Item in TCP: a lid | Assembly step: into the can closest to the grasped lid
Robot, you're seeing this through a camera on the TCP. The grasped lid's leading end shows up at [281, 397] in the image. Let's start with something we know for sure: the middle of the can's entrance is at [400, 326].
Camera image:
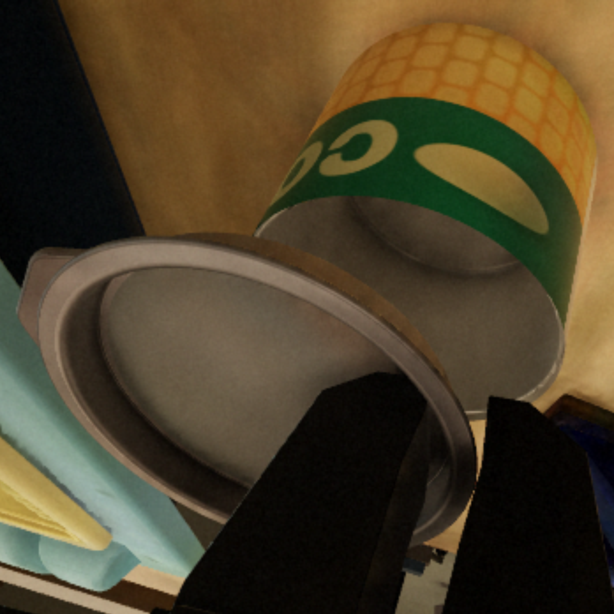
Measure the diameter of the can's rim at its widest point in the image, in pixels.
320 px

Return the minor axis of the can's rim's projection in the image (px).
198 px

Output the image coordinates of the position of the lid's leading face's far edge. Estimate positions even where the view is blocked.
[256, 482]

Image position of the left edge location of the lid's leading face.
[100, 321]

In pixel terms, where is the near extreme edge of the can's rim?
[456, 216]

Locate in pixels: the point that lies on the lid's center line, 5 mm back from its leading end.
[268, 421]

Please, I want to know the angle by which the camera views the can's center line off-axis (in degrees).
53 degrees

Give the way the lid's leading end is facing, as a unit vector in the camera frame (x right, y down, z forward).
[0.23, -0.75, 0.62]

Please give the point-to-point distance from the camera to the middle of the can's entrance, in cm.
11.9 cm

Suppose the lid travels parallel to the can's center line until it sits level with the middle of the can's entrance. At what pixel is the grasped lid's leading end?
[343, 259]

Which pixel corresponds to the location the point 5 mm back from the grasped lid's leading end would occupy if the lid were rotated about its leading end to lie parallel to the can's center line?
[269, 424]

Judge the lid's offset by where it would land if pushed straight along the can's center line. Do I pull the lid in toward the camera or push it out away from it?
Push it out away from the camera, 11.8 mm.

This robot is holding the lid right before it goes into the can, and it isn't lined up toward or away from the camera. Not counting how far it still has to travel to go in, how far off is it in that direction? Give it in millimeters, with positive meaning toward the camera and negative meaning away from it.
+11.8 mm

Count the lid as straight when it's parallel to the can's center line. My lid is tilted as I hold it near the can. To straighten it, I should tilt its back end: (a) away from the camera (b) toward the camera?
a

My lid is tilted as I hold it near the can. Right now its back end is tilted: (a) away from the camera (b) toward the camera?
b

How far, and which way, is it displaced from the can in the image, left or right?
14.8 mm left

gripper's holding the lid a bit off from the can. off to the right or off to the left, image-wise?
to the left
